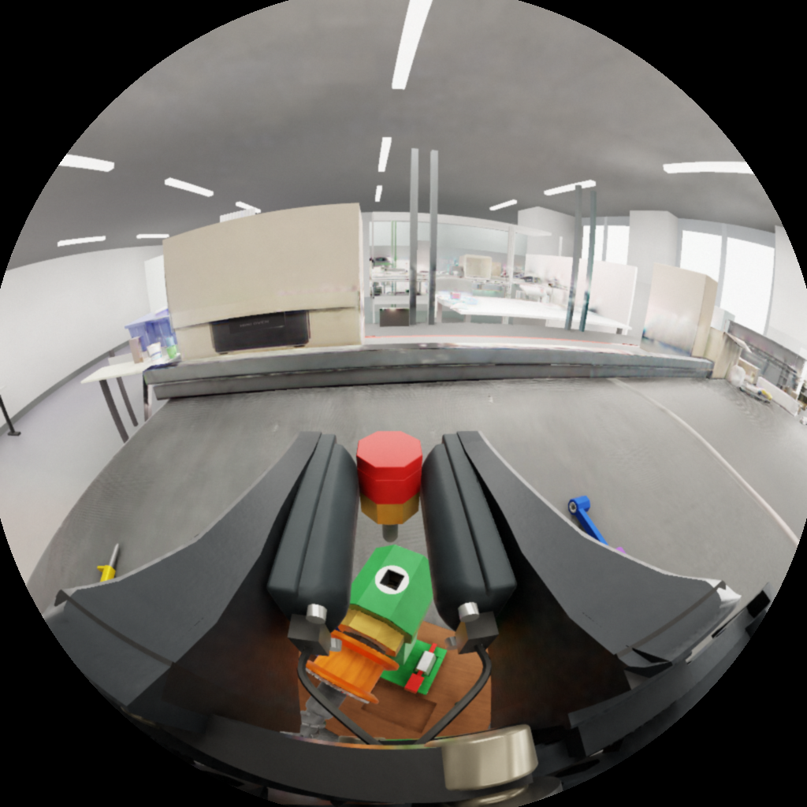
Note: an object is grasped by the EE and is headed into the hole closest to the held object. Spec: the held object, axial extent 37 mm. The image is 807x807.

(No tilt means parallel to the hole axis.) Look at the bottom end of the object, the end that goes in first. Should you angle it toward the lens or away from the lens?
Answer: away

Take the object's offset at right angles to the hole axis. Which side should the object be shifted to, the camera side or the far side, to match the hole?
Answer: The camera side, 2.9 mm.
